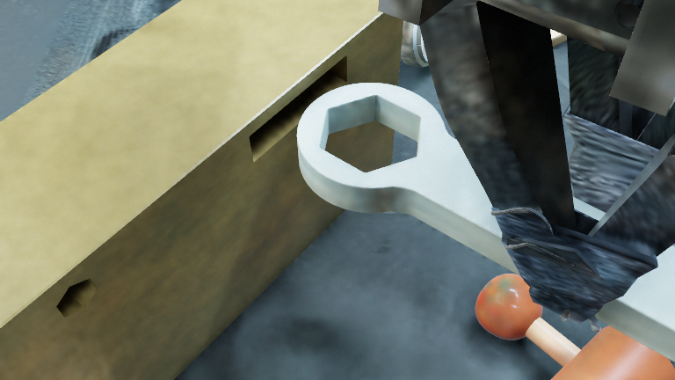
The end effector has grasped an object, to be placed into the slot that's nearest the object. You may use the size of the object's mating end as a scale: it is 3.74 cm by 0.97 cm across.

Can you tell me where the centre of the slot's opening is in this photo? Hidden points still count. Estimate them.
(301, 107)

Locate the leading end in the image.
(313, 115)

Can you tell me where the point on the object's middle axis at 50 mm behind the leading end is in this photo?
(479, 200)

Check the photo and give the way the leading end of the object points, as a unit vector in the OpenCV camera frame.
[-0.80, -0.45, 0.40]

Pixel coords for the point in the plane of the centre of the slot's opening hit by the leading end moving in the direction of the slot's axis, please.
(302, 107)

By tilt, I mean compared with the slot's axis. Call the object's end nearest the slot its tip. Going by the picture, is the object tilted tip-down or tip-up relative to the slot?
tip-down

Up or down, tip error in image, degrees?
Down 5°

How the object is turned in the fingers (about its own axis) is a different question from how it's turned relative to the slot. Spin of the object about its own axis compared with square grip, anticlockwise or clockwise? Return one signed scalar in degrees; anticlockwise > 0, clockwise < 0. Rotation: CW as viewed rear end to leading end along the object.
7

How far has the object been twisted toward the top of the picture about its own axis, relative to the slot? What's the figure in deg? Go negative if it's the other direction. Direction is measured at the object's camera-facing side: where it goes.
4

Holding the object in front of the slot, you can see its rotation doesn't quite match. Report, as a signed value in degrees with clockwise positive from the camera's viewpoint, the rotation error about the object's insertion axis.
+4 degrees

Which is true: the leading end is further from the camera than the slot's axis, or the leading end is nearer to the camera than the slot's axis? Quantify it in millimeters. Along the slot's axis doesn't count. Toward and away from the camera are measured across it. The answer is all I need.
further, 0.5 mm

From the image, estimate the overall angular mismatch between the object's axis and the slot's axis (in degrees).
5°
